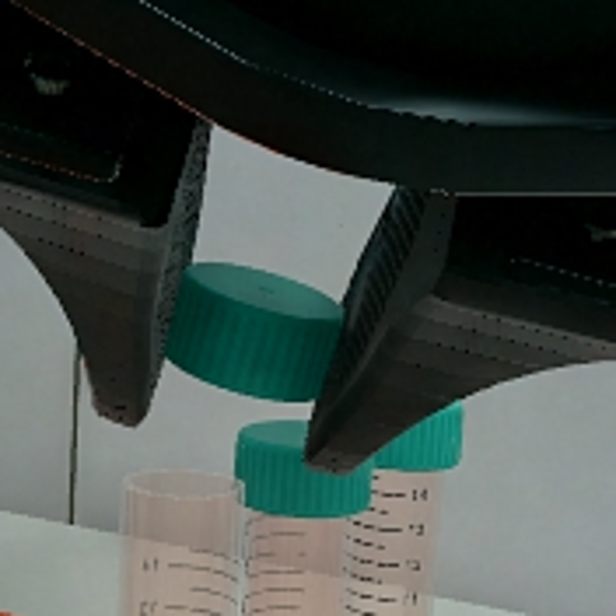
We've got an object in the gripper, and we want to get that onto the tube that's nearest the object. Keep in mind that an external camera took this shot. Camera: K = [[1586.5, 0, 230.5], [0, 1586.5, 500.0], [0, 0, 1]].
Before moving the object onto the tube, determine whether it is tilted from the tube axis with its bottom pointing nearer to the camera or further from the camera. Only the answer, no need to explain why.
further

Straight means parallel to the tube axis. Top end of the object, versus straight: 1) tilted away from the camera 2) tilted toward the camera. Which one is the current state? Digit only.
2

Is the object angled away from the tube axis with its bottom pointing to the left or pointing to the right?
left

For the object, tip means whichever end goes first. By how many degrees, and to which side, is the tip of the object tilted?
12° to the left

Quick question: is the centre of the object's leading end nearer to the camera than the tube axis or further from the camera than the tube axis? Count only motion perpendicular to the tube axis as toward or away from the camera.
nearer

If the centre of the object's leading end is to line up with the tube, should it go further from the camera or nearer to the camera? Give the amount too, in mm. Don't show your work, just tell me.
11.9 mm further

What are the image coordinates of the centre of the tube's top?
(183, 482)

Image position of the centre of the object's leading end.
(243, 369)

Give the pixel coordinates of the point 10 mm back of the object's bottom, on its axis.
(264, 293)

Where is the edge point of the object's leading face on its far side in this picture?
(245, 345)

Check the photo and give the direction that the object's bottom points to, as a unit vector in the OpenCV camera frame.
[-0.26, 0.90, 0.36]

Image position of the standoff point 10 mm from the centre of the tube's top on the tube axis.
(186, 409)

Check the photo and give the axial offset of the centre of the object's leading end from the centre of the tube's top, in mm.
17.8

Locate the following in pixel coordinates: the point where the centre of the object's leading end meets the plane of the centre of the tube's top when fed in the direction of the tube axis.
(236, 507)
